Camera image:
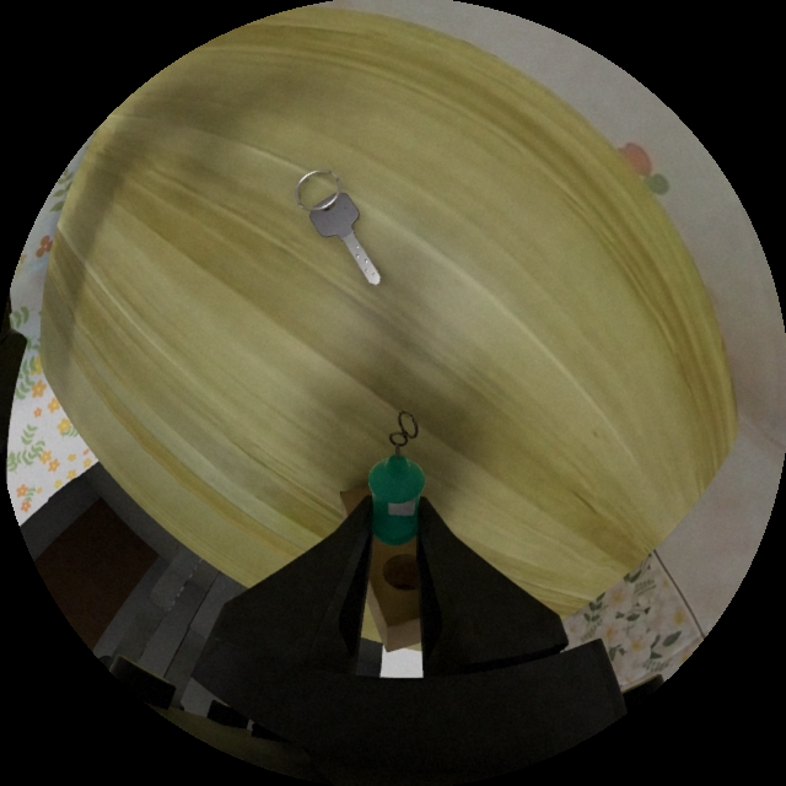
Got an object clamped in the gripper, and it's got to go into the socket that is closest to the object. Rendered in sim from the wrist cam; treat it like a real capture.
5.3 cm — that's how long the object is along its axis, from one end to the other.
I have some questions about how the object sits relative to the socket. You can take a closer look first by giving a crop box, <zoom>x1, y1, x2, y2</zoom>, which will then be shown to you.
<zoom>220, 320, 530, 630</zoom>
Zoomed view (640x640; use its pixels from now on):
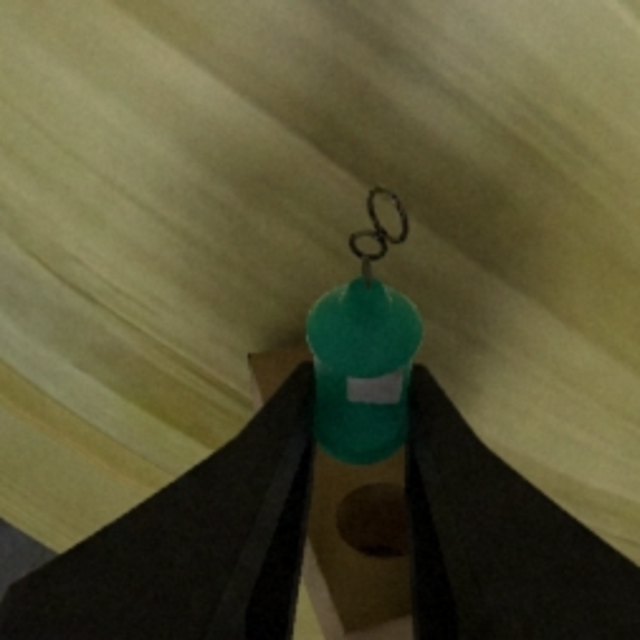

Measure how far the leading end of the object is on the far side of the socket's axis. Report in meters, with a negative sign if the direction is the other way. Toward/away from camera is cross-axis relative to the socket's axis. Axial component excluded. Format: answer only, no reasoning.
-0.001

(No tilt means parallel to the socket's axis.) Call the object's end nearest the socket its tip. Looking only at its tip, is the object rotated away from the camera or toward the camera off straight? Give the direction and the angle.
Away from the camera, 15°

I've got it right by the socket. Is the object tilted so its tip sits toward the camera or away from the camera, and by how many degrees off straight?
Tip away from the camera, 15°
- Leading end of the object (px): [360, 423]
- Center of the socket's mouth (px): [384, 519]
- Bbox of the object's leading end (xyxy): [311, 383, 410, 466]
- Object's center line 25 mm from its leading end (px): [363, 348]
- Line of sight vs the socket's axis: 34°
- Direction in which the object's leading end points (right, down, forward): [-0.01, 0.83, 0.55]
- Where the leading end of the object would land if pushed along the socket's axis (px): [356, 520]
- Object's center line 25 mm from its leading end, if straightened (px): [365, 321]
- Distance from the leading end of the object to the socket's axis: 0.007 m
